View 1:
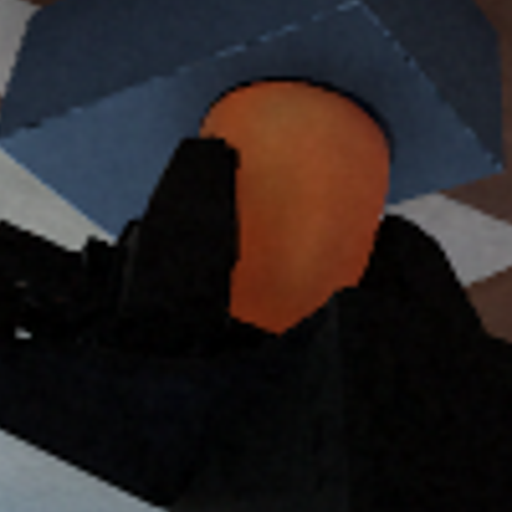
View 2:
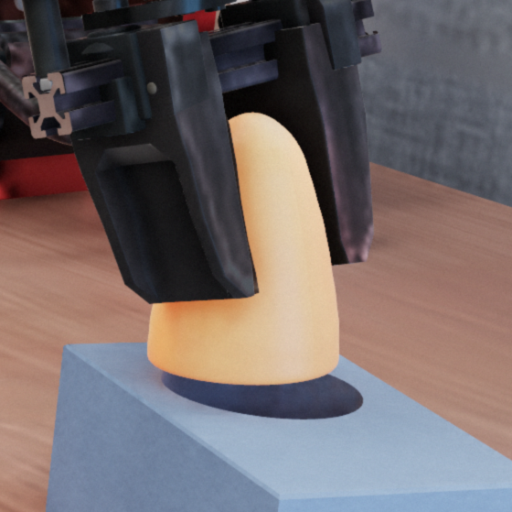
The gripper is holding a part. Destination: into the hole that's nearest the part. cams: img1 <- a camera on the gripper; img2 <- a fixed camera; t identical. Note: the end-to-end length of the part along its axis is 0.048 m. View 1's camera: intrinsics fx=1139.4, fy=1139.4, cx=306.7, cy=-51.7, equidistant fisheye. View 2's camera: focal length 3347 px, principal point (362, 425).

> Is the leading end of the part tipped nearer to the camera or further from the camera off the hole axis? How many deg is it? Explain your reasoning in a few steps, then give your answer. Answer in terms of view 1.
If it were straight, the part would be seen about 53° from end-on
It's seen about 49° from end-on
Its back end leans 53 - 49 = 4° nearer to the camera, so its leading end points further from the camera
Answer: further, 4°
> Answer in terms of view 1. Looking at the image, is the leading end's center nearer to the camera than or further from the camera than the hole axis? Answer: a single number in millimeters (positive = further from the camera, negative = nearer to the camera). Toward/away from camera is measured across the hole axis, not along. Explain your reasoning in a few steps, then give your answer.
View 1: leading end at (293, 147), hole at (297, 141)
View 2: leading end at (242, 361), hole at (262, 387)
Let g be the gap along the axis, d the offset away from view 1's camera, and s the offset to the right in view 1
s ≈ -0.6 mm
In view 1 it looks 1.2 mm out along the axis: 0.8 g + 0.6 d = 1.2
In view 2 it looks -4.3 mm across the axis (right is positive): 0.99 d + 0.13 s = -4.3
Solving: g = 4.7 mm, d = -4.3 mm
Answer: -4.3
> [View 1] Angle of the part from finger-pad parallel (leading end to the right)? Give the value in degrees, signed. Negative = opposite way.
-1
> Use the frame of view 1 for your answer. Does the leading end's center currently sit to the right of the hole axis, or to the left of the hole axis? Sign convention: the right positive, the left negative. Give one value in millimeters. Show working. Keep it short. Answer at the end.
Leading end at (293, 147), hole at (297, 141)
Gap along the axis ≈ 4.7 mm
Pushed straight in, it lands at (295, 127)
Its miss has a component of 3.1 px to the left
Scale that way ≈ 5.24 px/mm
Offset = 3.1 / 5.24 = 0.6 mm
Answer: -0.6
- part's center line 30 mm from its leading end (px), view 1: (277, 277)
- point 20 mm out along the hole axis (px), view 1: (288, 228)
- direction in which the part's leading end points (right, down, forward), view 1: [0.08, -0.62, 0.78]
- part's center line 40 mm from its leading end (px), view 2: (250, 153)
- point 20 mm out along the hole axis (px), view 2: (275, 286)
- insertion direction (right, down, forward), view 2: [-0.13, 0.95, 0.29]
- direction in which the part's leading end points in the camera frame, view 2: [-0.04, 0.96, 0.29]
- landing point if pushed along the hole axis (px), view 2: (239, 384)
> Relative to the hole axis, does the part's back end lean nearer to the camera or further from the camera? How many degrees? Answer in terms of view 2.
0°
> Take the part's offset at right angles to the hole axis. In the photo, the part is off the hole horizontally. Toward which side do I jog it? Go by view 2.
The right side
